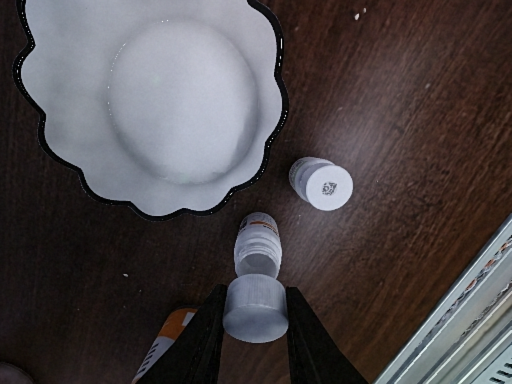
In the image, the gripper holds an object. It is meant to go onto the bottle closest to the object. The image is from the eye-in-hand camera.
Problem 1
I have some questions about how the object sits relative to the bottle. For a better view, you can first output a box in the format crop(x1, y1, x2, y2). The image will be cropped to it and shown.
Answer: crop(190, 220, 330, 360)
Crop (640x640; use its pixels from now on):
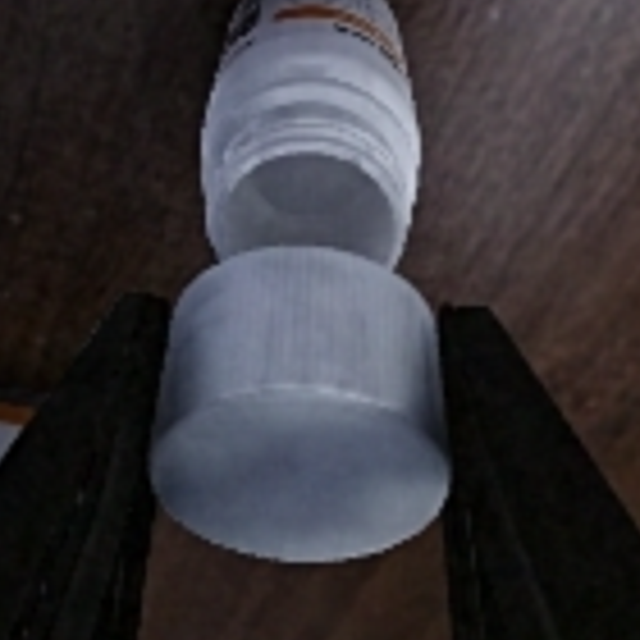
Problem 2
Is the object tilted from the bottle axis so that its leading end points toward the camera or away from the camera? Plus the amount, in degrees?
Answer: toward, 12.4 deg
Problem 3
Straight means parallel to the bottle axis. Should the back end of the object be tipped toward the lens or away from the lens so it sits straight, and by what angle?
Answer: Toward the lens, 12.4°
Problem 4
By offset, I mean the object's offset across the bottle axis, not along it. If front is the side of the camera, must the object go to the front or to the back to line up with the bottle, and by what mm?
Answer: To the front, 3.0 mm.
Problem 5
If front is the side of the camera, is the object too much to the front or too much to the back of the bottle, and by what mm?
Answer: Too much to the back, 3.0 mm.
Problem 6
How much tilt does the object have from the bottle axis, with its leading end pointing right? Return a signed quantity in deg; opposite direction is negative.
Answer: 0.0
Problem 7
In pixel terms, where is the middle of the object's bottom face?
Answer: (303, 335)
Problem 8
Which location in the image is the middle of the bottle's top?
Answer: (307, 230)
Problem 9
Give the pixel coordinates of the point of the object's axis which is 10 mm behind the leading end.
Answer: (300, 430)
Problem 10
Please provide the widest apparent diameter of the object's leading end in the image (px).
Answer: 265 px
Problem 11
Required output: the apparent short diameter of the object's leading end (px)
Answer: 171 px
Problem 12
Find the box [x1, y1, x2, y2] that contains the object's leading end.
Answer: [172, 243, 436, 415]
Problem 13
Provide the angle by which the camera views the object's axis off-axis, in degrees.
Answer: 55.9 deg
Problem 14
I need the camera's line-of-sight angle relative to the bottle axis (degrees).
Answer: 37.6 deg
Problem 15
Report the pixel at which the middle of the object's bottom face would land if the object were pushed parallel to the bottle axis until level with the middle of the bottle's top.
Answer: (306, 250)
